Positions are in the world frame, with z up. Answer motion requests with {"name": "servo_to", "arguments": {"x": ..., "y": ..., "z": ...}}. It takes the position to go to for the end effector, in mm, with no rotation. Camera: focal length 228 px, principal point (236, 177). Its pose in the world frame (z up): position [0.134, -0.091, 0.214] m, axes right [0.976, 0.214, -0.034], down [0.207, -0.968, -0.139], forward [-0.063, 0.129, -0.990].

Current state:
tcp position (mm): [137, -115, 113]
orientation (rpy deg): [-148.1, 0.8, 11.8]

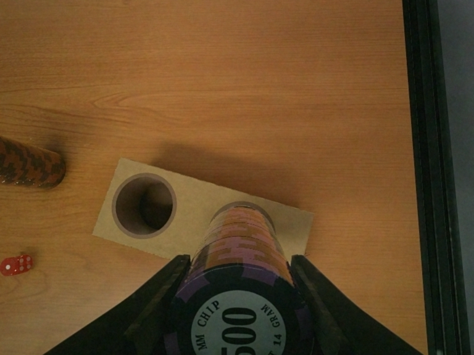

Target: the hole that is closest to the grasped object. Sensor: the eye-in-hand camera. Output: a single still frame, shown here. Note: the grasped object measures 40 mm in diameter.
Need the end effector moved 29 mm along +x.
{"name": "servo_to", "arguments": {"x": 166, "y": -115, "z": 113}}
